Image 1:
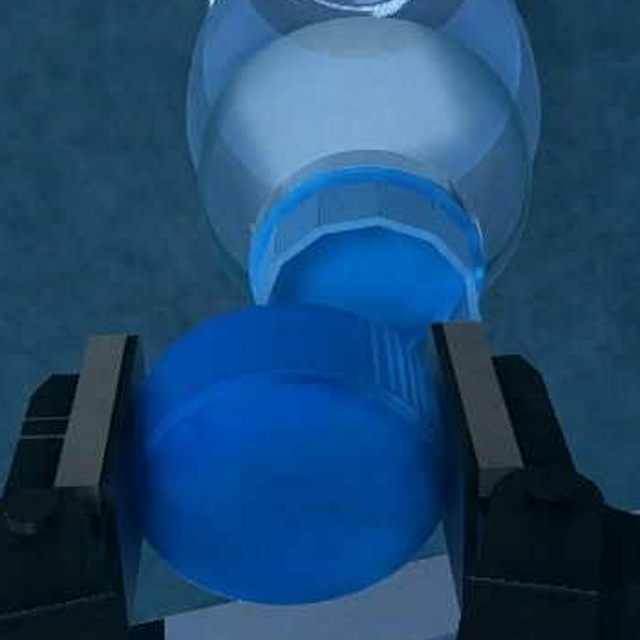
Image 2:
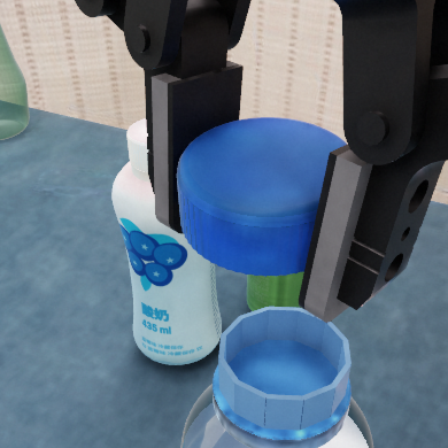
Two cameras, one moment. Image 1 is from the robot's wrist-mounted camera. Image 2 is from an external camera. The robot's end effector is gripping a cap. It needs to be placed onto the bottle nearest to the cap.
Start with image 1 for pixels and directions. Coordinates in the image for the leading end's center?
(287, 422)

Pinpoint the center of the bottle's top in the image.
(368, 315)

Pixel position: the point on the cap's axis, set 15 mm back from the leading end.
(291, 503)

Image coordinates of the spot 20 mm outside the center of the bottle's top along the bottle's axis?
(371, 392)

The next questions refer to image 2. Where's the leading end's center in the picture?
(266, 217)

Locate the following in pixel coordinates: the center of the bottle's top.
(284, 349)

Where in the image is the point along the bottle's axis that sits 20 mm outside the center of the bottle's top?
(289, 288)

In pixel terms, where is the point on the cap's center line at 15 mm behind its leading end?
(268, 161)

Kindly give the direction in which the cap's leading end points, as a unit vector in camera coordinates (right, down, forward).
[0.02, 0.67, 0.74]

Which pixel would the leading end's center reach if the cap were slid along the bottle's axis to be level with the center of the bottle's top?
(261, 320)

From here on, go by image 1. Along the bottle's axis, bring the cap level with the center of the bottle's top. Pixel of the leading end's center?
(293, 293)

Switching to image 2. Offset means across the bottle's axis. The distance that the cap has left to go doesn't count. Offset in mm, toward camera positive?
-10.3 mm

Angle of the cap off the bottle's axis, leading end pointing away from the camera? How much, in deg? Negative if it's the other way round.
6

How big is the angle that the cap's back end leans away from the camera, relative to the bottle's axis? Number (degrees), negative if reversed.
-6
